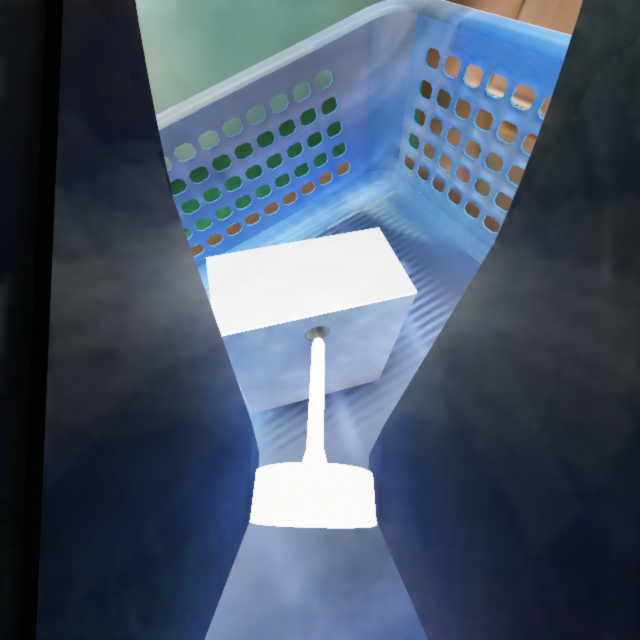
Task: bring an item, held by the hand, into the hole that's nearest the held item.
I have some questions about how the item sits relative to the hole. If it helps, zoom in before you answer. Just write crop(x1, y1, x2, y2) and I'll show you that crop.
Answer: crop(270, 300, 400, 430)
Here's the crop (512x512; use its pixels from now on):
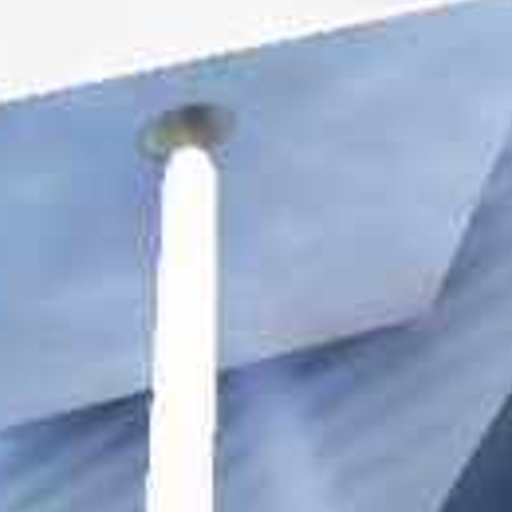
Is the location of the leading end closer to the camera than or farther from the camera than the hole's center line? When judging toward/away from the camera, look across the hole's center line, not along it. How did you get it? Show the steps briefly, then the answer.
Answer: Leading end at [190, 157], hole at [186, 131]
Gap along the axis ≈ 0.7 mm
Pushed straight in, it lands at [188, 151]
Its miss has a component of 19.2 px farther from the camera
Scale that way ≈ 5.42 px/mm
Offset = 19.2 / 5.42 = 3.5 mm
So: farther
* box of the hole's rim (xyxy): [143, 105, 229, 157]
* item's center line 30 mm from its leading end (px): [180, 479]
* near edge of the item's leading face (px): [187, 145]
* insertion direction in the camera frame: [-0.28, -0.79, 0.54]
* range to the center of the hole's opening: 11.2 cm
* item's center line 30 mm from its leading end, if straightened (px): [293, 467]
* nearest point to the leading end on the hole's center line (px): [188, 138]
